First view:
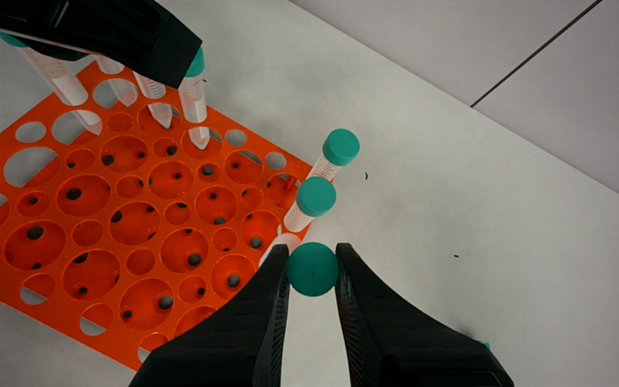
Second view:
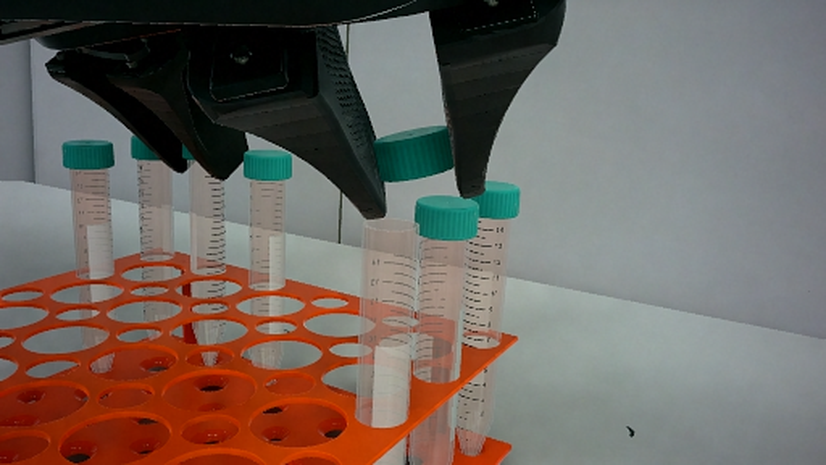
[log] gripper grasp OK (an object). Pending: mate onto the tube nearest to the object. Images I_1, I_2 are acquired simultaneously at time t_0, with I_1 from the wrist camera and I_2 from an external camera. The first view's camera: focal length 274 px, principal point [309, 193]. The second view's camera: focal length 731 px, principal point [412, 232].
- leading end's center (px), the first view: [312, 270]
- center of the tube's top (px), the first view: [287, 249]
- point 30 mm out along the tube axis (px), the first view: [301, 237]
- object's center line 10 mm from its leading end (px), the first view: [312, 268]
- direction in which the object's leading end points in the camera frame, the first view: [-0.01, 0.35, 0.94]
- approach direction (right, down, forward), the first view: [-0.25, 0.34, 0.90]
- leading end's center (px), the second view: [418, 172]
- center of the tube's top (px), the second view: [391, 224]
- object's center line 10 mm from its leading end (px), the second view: [411, 135]
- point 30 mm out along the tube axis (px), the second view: [395, 121]
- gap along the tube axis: 17.8 mm
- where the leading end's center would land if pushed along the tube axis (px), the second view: [415, 235]
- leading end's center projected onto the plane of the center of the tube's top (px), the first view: [302, 273]
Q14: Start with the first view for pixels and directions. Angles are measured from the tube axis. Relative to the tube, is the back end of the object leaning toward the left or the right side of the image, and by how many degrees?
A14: Toward the left side, 14 degrees
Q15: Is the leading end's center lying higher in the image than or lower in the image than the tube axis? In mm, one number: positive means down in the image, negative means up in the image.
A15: 11.4
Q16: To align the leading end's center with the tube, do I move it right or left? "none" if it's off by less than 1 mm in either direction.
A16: left
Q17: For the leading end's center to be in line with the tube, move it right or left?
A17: left
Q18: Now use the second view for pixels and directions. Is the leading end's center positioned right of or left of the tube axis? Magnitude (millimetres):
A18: right, 7.0 mm
